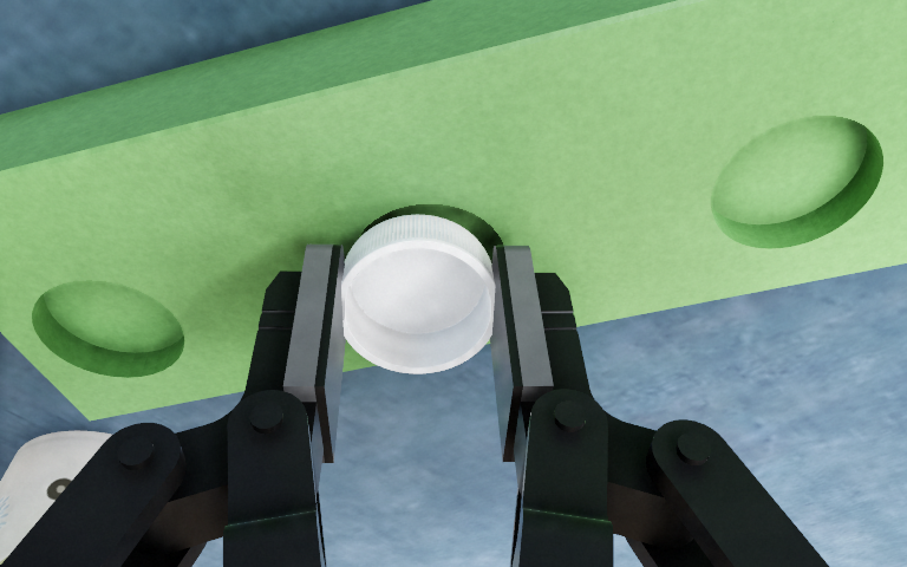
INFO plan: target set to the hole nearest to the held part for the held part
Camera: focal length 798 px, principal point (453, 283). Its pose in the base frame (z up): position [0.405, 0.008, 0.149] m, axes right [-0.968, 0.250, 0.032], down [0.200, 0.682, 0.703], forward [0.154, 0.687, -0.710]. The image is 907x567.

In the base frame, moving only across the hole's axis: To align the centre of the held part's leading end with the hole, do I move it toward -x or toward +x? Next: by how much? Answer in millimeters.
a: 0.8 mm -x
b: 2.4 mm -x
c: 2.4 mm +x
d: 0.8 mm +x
b

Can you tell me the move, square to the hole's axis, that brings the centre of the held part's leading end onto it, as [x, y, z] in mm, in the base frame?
[-2.4, 0.4, 0.0]

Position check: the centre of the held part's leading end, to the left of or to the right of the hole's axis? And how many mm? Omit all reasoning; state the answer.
2.4 mm left

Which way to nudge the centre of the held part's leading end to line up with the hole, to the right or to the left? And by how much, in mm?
2.4 mm right

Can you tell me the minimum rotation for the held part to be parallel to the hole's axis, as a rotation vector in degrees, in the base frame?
[-11, 3, 0]

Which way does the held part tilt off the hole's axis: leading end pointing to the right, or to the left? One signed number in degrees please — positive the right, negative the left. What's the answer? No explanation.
0

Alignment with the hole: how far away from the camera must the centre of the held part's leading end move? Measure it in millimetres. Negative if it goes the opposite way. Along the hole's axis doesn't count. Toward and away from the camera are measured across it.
-0.3

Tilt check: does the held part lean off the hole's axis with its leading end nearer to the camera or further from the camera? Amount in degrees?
11 degrees further

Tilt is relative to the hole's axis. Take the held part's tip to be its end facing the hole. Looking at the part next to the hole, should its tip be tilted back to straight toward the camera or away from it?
Its tip should be tilted back toward the camera.

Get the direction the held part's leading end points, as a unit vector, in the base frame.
[0.06, 0.18, -0.98]

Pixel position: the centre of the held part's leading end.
(418, 275)

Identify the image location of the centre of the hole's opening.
(429, 264)

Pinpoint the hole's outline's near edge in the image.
(429, 204)

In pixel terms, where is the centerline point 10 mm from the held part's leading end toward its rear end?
(418, 302)

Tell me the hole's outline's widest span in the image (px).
155

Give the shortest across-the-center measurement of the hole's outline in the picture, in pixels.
113

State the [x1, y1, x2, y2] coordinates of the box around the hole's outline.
[351, 204, 506, 317]

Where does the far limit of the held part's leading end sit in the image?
(418, 333)

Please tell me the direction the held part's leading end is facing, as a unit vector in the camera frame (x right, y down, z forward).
[-0.04, -0.55, 0.83]

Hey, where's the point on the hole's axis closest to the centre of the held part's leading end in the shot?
(429, 274)

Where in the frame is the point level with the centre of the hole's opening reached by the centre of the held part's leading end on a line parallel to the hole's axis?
(418, 265)

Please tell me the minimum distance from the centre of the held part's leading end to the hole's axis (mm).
2.4
